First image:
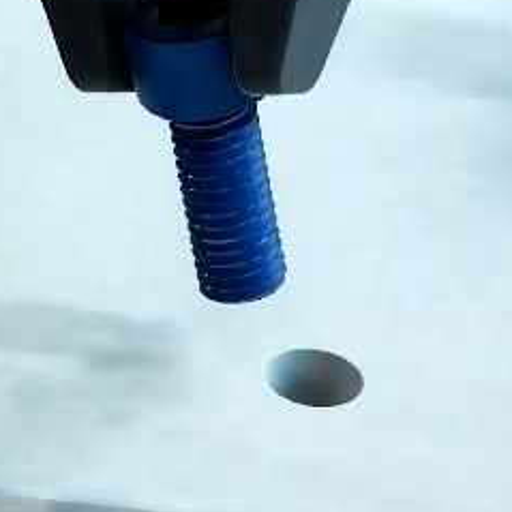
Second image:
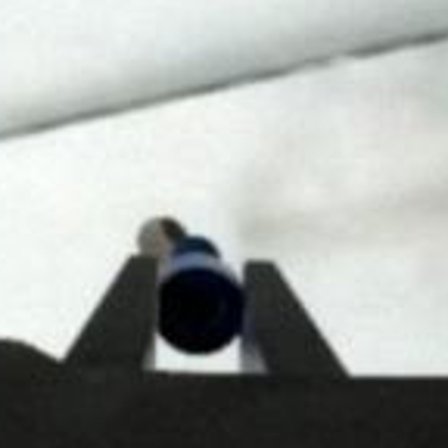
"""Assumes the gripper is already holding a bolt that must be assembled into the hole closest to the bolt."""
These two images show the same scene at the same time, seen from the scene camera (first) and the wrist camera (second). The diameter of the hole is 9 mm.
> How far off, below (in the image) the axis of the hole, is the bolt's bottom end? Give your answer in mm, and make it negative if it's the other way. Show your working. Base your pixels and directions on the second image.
Leading end at (195, 260), hole at (163, 243)
Gap along the axis ≈ 7.8 mm
Pushed straight in, it lands at (207, 247)
Its miss has a component of 2.1 px down in the image
Scale that way ≈ 5.78 px/mm
Offset = 2.1 / 5.78 = 0.4 mm
Answer: 0.4
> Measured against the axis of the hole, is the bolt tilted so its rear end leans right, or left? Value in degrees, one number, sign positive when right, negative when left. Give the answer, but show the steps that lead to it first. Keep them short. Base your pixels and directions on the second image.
Leading end at (195, 260)
20 mm back along its center line: (196, 294)
If it were straight, that would be at (158, 296)
The difference has a component of 36.8 px right
At about 6.77 px/mm, that's 36.8 / 6.77 = 5.4 mm
Its rear end leans asin(5.4 / 20) = 16° that way, so its leading end points left
Answer: 16
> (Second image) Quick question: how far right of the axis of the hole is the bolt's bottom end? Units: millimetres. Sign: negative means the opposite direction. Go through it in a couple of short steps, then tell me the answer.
Leading end at (195, 260), hole at (163, 243)
Gap along the axis ≈ 7.8 mm
Pushed straight in, it lands at (207, 247)
Its miss has a component of 44.6 px right
Scale that way ≈ 5.77 px/mm
Offset = 44.6 / 5.77 = 7.7 mm
Answer: 7.7
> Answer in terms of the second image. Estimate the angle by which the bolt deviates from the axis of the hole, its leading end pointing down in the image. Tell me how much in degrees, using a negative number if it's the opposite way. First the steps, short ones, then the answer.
Leading end at (195, 260)
20 mm back along its center line: (196, 294)
If it were straight, that would be at (158, 296)
The difference has a component of 3.6 px up in the image
At about 6.69 px/mm, that's 3.6 / 6.69 = 0.5 mm
Its rear end leans asin(0.5 / 20) = 1° that way, so its leading end points down in the image
Answer: 1
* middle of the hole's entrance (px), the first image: (313, 376)
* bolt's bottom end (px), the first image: (243, 283)
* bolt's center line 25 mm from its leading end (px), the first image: (200, 43)
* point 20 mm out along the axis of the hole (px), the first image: (342, 194)
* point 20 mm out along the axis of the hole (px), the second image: (124, 275)
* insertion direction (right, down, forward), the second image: [0.21, -0.15, 0.96]
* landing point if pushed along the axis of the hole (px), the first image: (233, 354)
